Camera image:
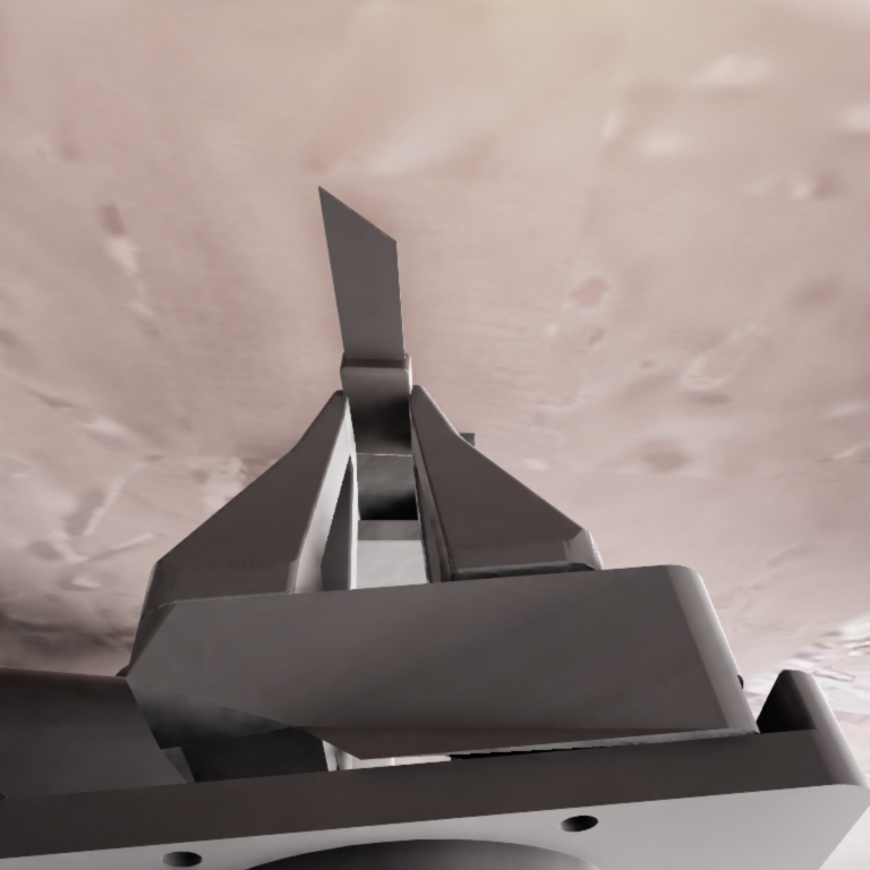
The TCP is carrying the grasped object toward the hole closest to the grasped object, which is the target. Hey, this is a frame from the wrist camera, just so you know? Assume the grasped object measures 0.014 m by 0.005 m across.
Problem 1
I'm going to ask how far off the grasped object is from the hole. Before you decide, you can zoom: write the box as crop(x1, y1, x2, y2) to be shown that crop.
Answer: crop(270, 240, 590, 560)
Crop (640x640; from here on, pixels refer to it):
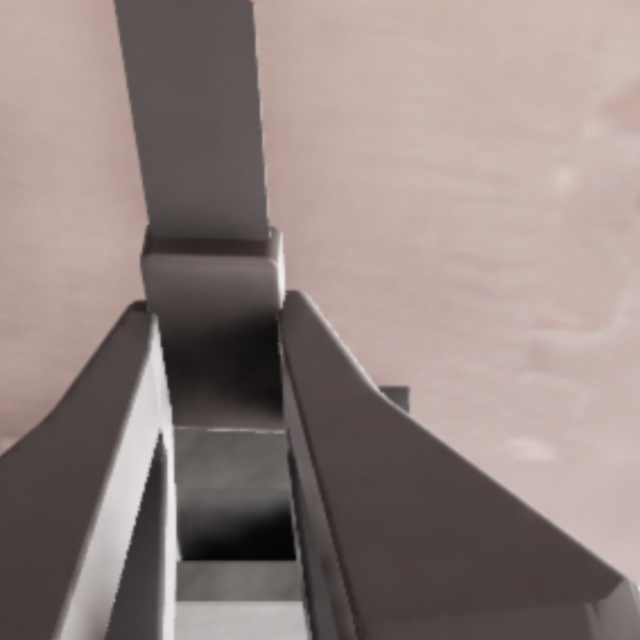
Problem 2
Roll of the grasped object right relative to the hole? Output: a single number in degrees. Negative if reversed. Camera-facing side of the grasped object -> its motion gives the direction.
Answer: -2
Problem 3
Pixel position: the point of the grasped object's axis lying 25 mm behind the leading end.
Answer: (213, 272)
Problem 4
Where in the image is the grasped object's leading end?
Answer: (230, 415)
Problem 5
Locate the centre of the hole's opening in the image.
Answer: (244, 524)
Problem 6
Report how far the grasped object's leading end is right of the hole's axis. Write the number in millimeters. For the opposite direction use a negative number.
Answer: -0.2
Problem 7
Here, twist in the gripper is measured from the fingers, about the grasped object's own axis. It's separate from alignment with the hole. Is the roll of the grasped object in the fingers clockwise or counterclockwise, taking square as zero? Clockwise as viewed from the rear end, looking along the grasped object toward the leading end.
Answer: clockwise
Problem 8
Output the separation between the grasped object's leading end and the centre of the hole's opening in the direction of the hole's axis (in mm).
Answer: 18.5
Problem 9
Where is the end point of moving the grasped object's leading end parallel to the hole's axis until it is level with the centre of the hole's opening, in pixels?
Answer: (240, 502)
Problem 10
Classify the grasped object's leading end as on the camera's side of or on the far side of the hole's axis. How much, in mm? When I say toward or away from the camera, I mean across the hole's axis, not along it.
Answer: 3.2 mm to the far side
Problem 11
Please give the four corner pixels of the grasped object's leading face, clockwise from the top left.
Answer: (172, 396), (292, 400), (289, 435), (167, 431)
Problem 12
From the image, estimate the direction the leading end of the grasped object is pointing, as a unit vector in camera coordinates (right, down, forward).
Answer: [0.02, 0.60, 0.80]
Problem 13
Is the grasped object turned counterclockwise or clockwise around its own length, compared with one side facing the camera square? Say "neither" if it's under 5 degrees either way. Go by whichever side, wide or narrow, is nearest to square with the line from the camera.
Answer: clockwise
